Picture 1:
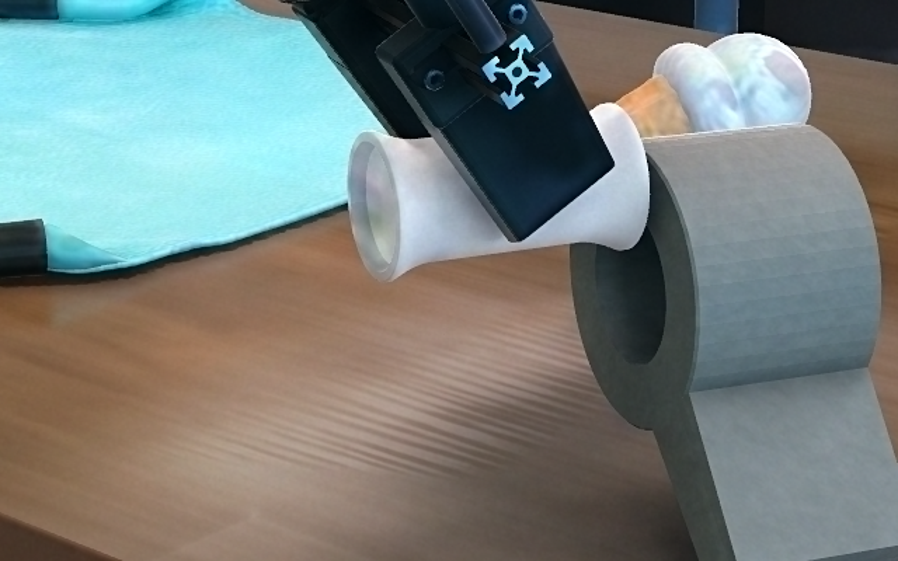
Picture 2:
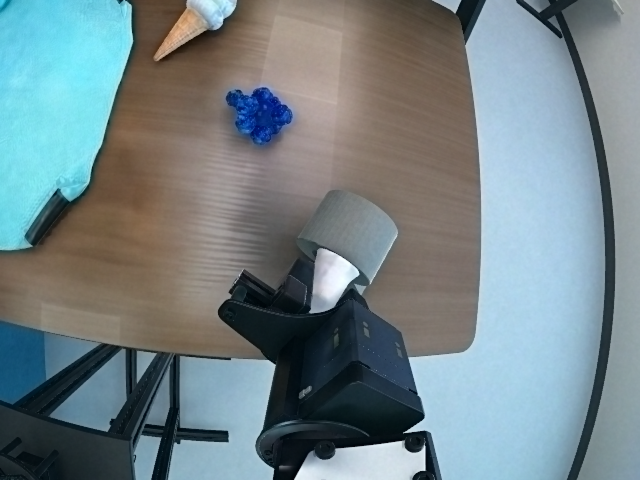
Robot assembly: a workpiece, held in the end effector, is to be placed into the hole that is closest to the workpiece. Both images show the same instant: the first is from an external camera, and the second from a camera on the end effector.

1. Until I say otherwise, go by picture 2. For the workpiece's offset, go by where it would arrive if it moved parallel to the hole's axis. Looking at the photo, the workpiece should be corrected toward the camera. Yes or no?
No

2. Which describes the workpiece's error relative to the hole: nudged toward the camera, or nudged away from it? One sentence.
It's nudged toward the camera.

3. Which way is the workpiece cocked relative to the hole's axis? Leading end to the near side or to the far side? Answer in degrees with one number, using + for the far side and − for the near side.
-1

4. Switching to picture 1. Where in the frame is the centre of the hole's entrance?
(629, 286)

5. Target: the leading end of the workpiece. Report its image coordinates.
(618, 176)

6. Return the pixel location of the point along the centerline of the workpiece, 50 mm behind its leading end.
(383, 205)

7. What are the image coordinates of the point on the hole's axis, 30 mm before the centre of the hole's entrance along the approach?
(492, 303)

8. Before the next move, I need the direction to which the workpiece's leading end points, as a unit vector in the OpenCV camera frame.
[0.93, -0.13, 0.35]

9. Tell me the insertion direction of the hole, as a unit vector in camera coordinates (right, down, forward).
[0.93, -0.11, 0.36]

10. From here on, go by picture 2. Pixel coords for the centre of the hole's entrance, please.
(332, 263)

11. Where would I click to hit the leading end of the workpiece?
(338, 261)

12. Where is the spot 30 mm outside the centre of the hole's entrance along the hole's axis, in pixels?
(309, 301)

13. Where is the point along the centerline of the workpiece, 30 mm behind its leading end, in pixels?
(312, 303)

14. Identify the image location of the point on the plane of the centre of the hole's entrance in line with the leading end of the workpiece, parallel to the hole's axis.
(340, 259)

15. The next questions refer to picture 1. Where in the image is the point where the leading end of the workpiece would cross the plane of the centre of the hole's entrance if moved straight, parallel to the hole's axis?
(624, 175)
